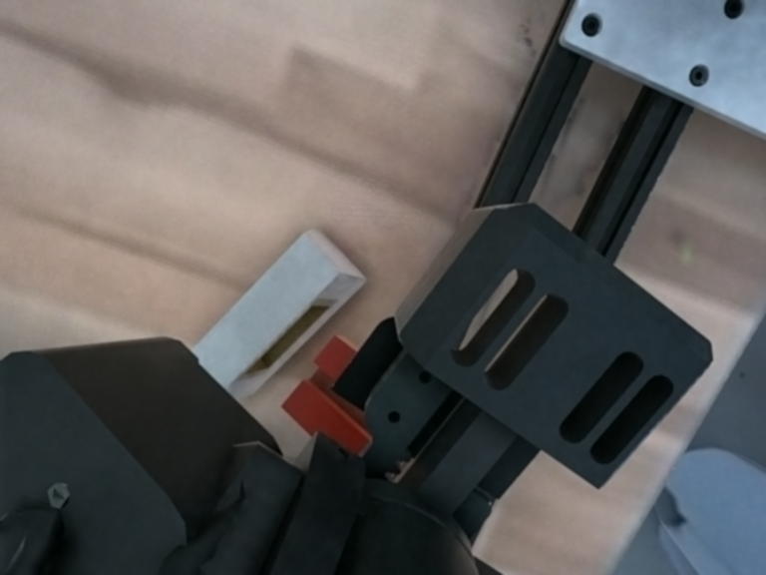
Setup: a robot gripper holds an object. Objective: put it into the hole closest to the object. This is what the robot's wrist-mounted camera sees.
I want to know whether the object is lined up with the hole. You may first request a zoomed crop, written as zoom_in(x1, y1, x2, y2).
zoom_in(190, 250, 400, 460)
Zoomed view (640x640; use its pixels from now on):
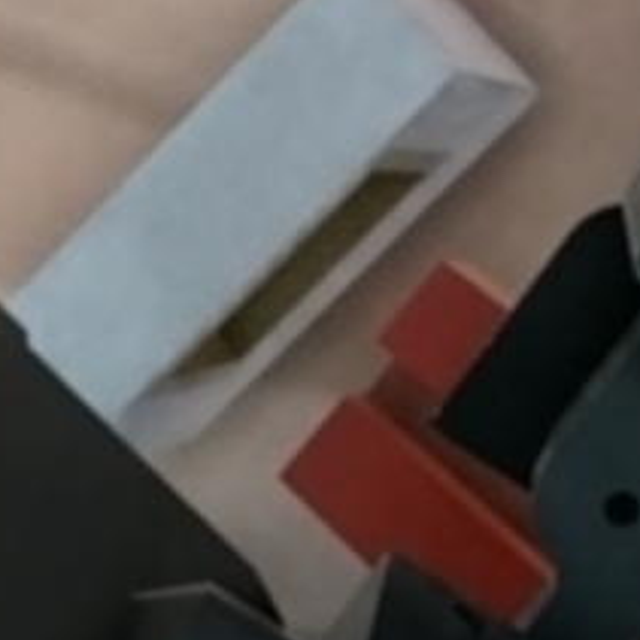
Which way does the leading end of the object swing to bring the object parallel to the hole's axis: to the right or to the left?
right
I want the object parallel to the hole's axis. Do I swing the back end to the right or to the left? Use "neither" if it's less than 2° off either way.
left
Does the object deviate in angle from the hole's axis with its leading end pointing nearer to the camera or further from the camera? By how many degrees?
further, 4°
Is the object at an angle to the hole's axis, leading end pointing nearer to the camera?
no
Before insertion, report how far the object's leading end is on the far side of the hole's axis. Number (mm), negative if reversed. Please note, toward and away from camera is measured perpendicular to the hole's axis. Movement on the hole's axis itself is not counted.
0.3
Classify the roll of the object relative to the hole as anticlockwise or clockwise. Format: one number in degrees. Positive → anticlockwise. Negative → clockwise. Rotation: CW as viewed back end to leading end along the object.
-8
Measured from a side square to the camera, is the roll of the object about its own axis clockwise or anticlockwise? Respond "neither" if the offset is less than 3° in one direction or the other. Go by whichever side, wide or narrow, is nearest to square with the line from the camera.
anticlockwise
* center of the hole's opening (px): [301, 272]
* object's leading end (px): [375, 362]
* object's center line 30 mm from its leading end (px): [524, 492]
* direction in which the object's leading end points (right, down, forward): [-0.77, -0.60, 0.23]
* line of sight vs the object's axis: 76°
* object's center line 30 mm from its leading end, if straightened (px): [504, 515]
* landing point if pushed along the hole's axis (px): [300, 273]
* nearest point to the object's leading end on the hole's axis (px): [377, 361]
